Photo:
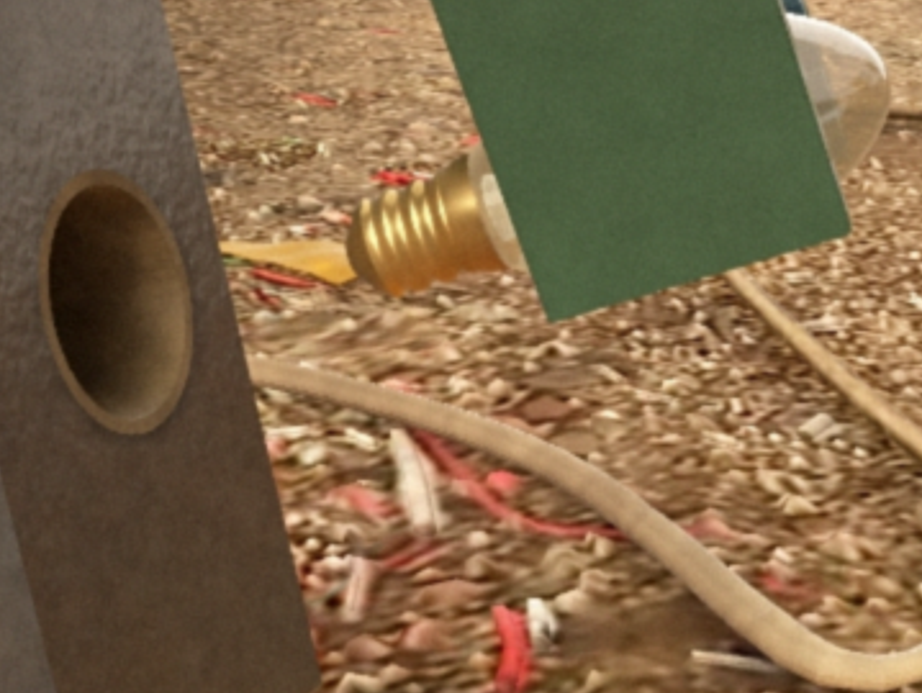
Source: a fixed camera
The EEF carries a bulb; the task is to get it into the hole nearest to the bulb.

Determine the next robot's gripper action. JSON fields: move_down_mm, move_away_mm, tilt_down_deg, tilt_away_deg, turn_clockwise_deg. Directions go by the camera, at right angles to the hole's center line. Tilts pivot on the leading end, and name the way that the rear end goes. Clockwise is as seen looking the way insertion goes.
{"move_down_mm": 0.3, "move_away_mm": -0.1, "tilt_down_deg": 9, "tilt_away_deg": -7, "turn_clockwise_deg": 0}
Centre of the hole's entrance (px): (120, 301)
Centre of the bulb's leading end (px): (352, 258)
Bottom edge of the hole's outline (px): (141, 418)
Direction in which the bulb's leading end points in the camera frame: [-0.91, 0.31, 0.27]
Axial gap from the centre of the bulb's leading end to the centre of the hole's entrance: 24.0 mm
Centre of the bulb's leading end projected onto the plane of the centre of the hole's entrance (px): (120, 298)
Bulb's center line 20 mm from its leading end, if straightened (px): (567, 221)
